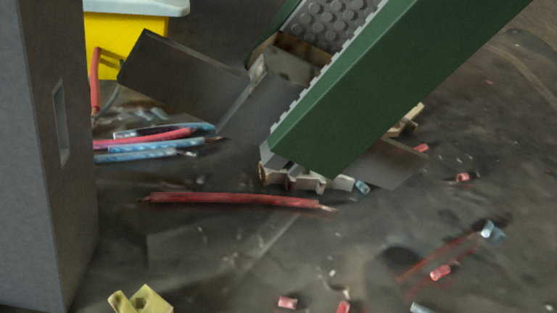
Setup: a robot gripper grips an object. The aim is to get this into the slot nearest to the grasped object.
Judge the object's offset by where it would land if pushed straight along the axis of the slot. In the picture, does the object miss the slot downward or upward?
It misses upward in the picture.
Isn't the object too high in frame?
Yes
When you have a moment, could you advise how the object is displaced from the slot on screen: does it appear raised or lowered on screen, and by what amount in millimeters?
Raised, 20.3 mm
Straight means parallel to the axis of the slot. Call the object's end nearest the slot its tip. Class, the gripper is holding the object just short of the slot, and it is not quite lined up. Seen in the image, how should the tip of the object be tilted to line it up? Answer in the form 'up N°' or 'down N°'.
down 10°
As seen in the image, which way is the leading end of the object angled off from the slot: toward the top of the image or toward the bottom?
top
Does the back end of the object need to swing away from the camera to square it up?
No
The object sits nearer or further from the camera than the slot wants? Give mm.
Further, 4.5 mm.
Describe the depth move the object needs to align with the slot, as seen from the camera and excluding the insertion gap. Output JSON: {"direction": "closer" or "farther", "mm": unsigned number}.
{"direction": "closer", "mm": 4.5}
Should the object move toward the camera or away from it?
toward
